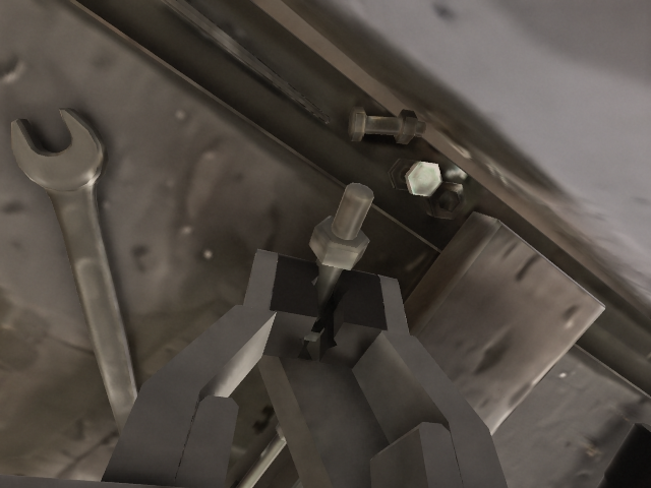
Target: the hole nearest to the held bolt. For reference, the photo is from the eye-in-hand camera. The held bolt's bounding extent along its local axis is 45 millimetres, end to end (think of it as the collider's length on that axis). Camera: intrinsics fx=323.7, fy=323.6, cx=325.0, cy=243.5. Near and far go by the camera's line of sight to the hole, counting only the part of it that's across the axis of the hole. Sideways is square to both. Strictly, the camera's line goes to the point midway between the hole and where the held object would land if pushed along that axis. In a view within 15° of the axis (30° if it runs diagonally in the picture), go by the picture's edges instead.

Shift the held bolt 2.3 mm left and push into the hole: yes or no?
No. That move goes the wrong way. Swing the held bolt's back end 4° to the near side, pivoting on its leading end. Move the held bolt 2.3 mm right. Then push it straight in.
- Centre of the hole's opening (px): (305, 340)
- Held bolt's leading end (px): (304, 324)
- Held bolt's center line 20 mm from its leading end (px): (325, 275)
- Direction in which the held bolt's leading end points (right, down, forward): [-0.29, 0.74, 0.61]
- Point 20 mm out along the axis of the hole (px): (325, 301)
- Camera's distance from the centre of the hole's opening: 9.9 cm
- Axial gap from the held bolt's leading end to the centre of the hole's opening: 7.1 mm
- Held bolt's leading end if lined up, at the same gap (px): (312, 328)
